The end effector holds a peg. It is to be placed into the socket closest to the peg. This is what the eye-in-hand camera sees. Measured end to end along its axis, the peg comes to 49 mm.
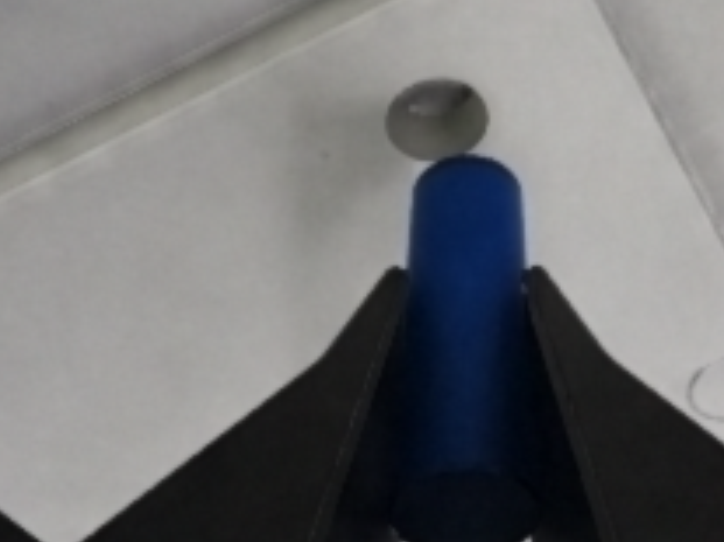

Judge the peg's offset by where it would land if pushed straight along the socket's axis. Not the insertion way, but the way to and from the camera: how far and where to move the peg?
2.0 mm farther from the camera
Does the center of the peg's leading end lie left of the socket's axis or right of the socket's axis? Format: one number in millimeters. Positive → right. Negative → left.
3.1
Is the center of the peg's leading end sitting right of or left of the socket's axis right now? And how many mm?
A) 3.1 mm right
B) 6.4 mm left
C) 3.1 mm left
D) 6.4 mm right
A
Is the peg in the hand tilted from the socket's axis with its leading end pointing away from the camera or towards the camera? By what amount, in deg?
Away, 1 degree
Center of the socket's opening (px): (437, 122)
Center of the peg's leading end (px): (467, 196)
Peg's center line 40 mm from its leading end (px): (467, 437)
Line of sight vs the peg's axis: 41 degrees
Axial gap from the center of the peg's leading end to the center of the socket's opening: 21.4 mm
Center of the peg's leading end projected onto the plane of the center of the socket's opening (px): (455, 109)
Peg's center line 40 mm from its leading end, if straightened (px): (501, 435)
